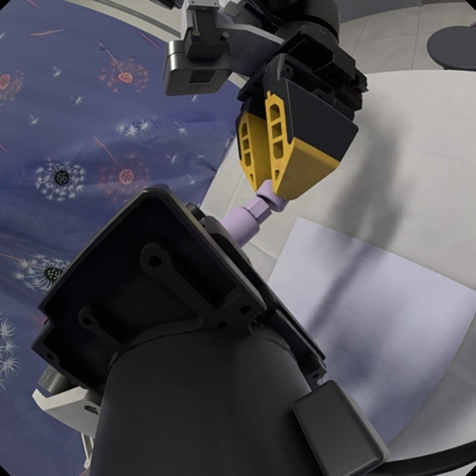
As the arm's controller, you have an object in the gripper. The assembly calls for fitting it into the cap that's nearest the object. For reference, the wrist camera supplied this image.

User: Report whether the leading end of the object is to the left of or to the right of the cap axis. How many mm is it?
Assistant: Left, 2 mm
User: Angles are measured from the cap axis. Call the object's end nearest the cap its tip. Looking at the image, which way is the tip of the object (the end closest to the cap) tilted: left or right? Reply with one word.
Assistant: right
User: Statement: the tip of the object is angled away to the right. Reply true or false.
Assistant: true
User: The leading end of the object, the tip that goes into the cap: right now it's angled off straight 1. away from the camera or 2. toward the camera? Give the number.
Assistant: 1
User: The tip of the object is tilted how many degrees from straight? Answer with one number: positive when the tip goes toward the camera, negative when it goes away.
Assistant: -5°
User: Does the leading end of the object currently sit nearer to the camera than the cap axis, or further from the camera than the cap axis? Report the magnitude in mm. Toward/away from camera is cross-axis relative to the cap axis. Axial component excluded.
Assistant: Hard to tell from this view: somewhere between 4 mm nearer and 6 mm further. I'd look again from closer, or from another side.
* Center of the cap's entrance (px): x=268, y=203
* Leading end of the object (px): x=262, y=205
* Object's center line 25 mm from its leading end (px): x=235, y=230
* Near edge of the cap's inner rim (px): x=270, y=200
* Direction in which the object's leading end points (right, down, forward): [0.72, -0.67, 0.18]
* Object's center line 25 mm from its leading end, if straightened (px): x=240, y=236
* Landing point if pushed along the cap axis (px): x=265, y=201
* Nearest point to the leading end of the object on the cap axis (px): x=265, y=207
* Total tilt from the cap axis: 13°
